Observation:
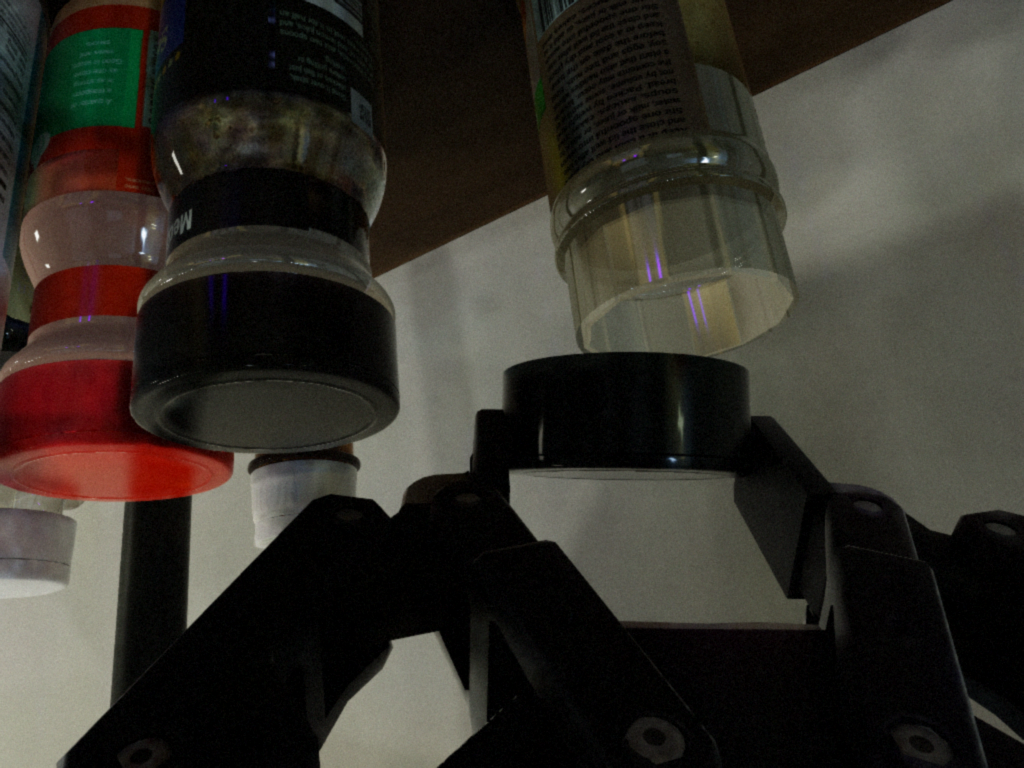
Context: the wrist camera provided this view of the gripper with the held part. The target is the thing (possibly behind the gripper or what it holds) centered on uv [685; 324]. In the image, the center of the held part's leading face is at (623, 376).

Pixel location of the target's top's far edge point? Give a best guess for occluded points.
(688, 361)
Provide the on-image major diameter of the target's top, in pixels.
215 px
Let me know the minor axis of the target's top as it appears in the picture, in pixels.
83 px
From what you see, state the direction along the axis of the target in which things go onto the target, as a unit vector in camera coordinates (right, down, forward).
[-0.11, -0.93, 0.36]
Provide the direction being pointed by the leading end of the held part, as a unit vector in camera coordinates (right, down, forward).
[0.02, -0.99, 0.16]
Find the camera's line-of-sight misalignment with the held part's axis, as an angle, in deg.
80°
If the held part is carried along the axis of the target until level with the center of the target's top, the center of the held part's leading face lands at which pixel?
(615, 330)
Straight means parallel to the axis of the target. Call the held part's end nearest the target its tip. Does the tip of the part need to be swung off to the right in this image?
No.
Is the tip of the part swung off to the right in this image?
Yes.
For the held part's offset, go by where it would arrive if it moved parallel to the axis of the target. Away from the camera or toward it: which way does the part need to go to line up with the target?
away
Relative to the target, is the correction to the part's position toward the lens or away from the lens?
Away from the lens
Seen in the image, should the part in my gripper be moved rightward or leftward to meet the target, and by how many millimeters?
Rightward, 15.8 mm
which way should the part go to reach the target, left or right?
right
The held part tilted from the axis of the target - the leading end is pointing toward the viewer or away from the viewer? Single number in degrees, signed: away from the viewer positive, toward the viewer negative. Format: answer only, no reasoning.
-10
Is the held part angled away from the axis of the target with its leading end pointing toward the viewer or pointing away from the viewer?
Toward
